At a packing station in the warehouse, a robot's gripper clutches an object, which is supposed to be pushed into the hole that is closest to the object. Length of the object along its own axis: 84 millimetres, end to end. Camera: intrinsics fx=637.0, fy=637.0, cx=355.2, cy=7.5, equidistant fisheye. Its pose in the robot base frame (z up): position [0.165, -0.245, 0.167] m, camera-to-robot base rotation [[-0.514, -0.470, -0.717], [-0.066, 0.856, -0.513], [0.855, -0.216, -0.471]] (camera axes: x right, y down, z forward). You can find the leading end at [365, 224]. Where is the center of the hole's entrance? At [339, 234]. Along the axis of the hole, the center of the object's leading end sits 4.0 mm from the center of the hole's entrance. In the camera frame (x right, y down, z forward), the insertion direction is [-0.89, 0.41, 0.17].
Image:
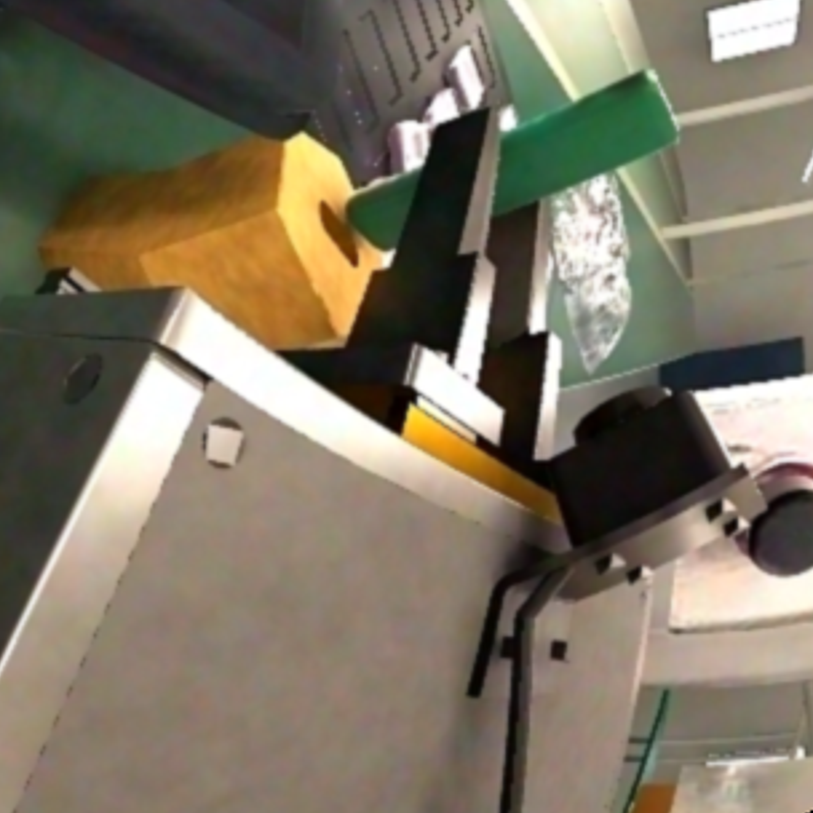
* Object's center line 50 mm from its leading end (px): [537, 160]
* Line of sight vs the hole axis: 71°
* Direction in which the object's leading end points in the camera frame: [-0.81, 0.43, 0.40]
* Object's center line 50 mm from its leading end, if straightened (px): [541, 153]
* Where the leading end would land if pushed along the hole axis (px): [351, 229]
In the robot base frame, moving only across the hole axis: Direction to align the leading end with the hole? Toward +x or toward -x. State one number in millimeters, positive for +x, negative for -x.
9.8
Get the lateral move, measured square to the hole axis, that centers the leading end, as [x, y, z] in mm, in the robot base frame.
[9.8, 3.6, 2.7]
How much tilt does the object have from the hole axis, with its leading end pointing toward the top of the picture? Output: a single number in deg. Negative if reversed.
1
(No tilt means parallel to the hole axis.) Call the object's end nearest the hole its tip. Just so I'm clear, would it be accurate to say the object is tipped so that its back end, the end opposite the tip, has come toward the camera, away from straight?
Yes
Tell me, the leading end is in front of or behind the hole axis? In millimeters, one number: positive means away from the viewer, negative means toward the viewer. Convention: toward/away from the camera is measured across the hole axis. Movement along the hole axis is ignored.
10.8
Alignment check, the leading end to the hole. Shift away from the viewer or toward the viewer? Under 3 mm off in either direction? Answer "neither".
Toward
